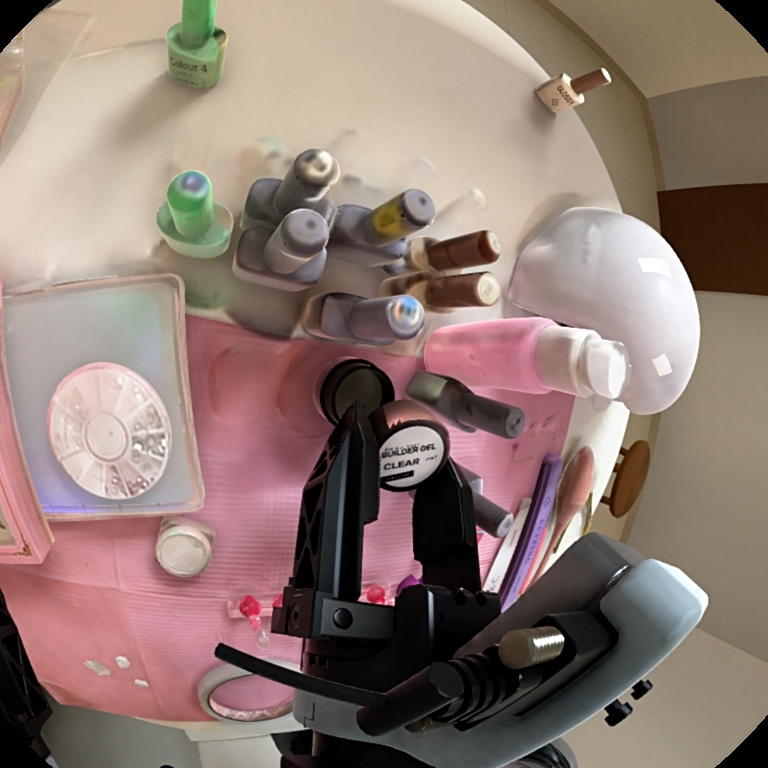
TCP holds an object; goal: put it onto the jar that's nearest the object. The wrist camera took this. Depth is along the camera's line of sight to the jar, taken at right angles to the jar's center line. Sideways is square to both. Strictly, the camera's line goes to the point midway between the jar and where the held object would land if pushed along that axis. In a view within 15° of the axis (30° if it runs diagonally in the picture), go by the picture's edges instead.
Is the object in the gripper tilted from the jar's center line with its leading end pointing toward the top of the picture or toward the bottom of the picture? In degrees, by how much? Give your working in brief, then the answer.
Leading end at (397, 437)
10 mm back along its center line: (405, 450)
If it were straight, that would be at (409, 445)
The difference has a component of 6.7 px toward the bottom of the picture
At about 2.47 px/mm, that's 6.7 / 2.47 = 2.7 mm
Its tail end leans asin(2.7 / 10) = 16° that way, so its leading end points toward the top of the picture
So: 16° up
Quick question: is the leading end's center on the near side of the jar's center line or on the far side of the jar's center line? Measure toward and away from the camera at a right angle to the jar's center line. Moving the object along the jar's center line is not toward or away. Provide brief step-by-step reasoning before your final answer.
Leading end at (397, 437), jar at (364, 400)
Gap along the axis ≈ 22.8 mm
Pushed straight on, it lands at (374, 423)
Its miss has a component of 20.3 px to the far side
Scale that way ≈ 1.85 px/mm
Offset = 20.3 / 1.85 = 11.0 mm
So: far side
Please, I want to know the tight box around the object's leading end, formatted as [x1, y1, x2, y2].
[355, 399, 436, 472]
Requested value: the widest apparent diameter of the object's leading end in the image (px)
86
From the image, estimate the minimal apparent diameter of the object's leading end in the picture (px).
68
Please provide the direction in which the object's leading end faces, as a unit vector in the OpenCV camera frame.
[-0.30, -0.40, 0.87]
